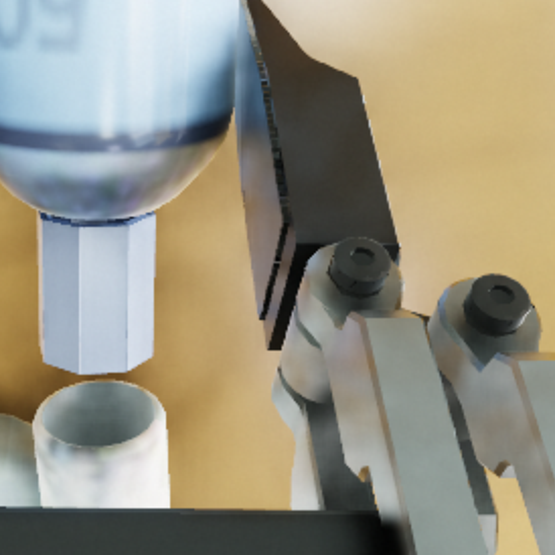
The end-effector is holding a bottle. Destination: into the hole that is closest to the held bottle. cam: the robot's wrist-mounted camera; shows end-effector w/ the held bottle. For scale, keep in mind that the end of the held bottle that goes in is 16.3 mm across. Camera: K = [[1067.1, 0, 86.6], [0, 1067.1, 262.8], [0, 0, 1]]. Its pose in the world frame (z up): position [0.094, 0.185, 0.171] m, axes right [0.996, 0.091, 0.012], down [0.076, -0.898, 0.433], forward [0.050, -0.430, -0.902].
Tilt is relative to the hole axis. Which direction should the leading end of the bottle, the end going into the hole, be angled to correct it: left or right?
right

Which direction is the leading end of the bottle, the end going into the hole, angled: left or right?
left

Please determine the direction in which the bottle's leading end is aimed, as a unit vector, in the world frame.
[0.09, -0.99, 0.11]

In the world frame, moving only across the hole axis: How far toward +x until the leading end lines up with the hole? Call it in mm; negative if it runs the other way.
-0.5

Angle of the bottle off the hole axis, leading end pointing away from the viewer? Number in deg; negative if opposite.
-7

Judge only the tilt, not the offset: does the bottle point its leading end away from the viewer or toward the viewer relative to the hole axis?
toward

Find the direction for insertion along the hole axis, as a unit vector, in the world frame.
[0.16, -0.99, -0.01]

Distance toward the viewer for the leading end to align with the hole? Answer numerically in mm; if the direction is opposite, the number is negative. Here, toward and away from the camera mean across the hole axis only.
-9.6

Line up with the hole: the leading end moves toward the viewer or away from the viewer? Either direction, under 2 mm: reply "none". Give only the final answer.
away

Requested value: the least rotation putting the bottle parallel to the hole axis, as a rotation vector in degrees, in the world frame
[7, 1, 4]
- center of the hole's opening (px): (98, 413)
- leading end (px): (95, 350)
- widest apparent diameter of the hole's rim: 113 px
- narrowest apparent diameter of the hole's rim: 65 px
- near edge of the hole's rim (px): (101, 447)
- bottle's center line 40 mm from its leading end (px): (95, 86)
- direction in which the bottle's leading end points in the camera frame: [0.00, 0.94, 0.33]
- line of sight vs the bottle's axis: 66°
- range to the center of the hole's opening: 18.0 cm
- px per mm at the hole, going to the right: 6.0
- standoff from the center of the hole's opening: 18.0 mm
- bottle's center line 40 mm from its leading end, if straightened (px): (75, 96)
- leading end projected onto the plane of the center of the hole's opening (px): (103, 447)
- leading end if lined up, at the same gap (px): (91, 319)
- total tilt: 8°
